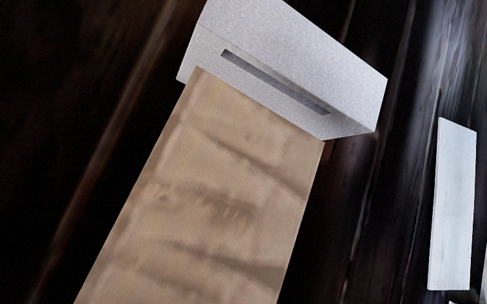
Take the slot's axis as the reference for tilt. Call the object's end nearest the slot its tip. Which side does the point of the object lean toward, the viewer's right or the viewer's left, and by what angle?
The viewer's right, 2°
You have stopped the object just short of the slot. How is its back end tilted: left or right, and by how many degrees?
Left, 2°
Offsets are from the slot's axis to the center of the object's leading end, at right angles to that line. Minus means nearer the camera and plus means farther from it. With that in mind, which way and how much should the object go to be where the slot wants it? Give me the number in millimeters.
+26 mm
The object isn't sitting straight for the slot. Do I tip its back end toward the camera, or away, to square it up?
Away
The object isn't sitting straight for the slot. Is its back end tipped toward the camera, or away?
Toward
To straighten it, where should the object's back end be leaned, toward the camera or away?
It should be leaned away from the camera.
